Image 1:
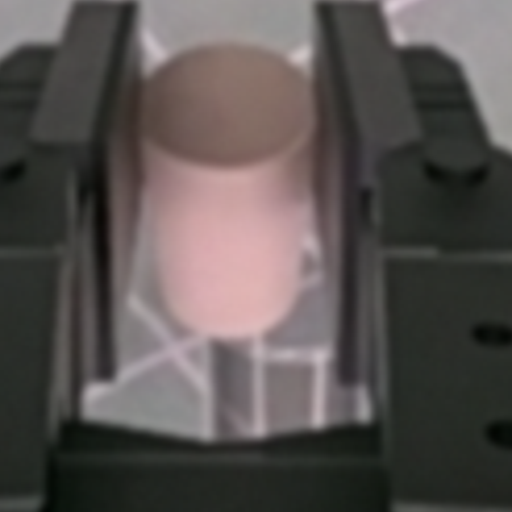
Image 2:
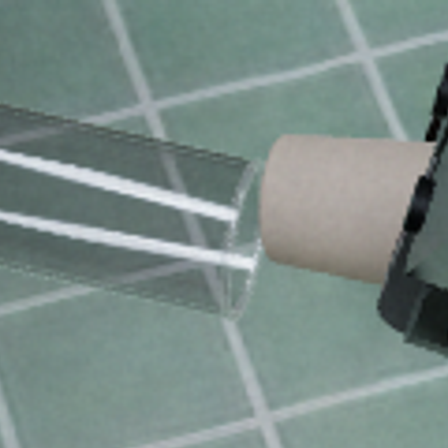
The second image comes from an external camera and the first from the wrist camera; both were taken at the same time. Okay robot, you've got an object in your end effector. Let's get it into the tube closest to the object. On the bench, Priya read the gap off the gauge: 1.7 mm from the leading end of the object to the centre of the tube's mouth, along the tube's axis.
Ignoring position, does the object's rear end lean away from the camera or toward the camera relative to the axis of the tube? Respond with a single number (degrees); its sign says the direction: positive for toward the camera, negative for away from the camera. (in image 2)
6.7
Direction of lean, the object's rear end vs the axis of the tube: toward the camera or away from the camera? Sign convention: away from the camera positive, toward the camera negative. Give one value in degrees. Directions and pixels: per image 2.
-6.7
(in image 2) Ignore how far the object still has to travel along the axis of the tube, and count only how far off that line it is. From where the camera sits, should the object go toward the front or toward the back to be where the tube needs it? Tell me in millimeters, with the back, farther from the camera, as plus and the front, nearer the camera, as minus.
-3 mm
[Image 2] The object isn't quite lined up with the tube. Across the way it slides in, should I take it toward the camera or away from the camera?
toward
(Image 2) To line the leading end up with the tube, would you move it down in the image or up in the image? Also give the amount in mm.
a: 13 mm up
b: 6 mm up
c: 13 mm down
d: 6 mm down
d
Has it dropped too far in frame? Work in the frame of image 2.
No
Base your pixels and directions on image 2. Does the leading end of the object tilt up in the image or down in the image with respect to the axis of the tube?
Down
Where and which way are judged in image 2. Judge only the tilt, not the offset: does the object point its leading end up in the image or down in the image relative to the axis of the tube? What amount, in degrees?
4.7° down
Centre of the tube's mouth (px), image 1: (288, 292)
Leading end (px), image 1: (229, 284)
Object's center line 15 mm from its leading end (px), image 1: (228, 190)
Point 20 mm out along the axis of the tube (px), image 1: (289, 147)
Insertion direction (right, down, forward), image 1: [0.02, 0.90, 0.44]
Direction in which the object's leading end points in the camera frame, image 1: [0.03, 0.83, 0.56]
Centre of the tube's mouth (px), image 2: (250, 242)
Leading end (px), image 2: (276, 198)
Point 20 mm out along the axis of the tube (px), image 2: (407, 278)
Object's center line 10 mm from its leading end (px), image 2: (354, 209)
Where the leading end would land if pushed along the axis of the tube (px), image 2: (263, 195)
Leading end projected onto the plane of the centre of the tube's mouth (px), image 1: (229, 296)
